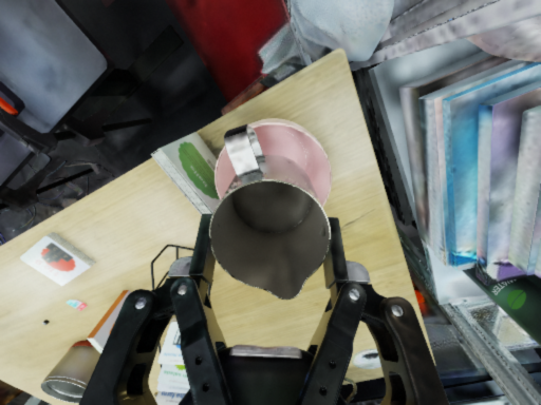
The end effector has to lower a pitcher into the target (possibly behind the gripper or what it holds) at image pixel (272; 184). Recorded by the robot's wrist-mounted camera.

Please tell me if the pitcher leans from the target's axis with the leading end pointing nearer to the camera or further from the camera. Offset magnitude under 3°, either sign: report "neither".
further
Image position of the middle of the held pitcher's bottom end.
(271, 196)
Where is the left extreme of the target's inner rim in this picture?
(216, 180)
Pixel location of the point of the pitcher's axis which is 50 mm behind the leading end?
(270, 216)
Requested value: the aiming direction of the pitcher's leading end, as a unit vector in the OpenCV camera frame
[0.02, -0.32, 0.95]
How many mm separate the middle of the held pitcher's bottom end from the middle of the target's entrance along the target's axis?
Unclear from this far: probably 20 to 44 mm. A closer look would settle it.
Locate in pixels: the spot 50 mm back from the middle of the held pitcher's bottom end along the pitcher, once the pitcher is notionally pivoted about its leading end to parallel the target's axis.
(269, 226)
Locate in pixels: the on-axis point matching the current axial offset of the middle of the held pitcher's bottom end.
(272, 197)
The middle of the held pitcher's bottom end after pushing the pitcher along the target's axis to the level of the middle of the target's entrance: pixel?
(272, 183)
